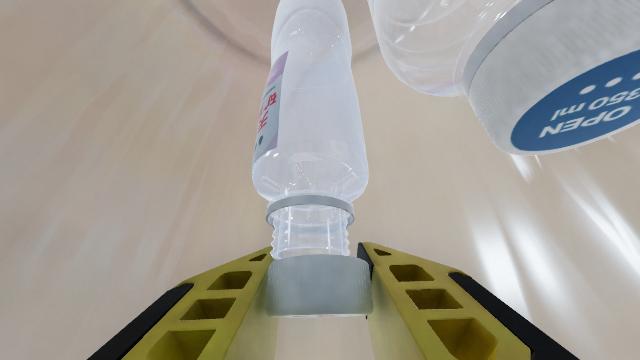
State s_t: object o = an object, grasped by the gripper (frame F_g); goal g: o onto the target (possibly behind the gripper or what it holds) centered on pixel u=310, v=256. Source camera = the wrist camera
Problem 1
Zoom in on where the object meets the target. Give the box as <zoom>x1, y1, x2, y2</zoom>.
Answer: <zoom>210, 170, 400, 360</zoom>
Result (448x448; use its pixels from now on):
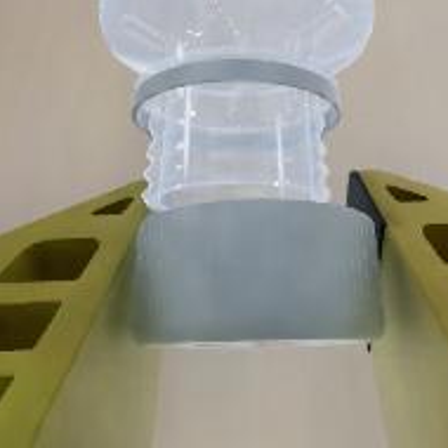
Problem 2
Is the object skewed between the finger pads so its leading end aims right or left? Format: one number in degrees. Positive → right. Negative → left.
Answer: +1.0
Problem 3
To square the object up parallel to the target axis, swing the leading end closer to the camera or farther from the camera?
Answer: Closer
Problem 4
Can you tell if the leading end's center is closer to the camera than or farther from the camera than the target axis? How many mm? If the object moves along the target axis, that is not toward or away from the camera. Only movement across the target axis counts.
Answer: Farther, 0.6 mm
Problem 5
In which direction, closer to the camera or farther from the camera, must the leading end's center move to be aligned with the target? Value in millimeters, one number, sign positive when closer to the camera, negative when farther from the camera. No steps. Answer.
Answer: +0.6
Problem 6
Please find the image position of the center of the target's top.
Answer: (236, 204)
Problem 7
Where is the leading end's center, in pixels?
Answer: (256, 229)
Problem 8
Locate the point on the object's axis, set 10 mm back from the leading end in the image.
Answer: (257, 305)
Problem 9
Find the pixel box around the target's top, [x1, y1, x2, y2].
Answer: [141, 182, 330, 221]
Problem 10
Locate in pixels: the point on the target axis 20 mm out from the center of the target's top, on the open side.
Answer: (236, 361)
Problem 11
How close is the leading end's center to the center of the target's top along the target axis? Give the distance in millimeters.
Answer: 3.5 mm
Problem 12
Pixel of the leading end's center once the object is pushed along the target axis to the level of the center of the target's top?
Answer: (256, 205)
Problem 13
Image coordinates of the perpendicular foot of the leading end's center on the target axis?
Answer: (236, 229)
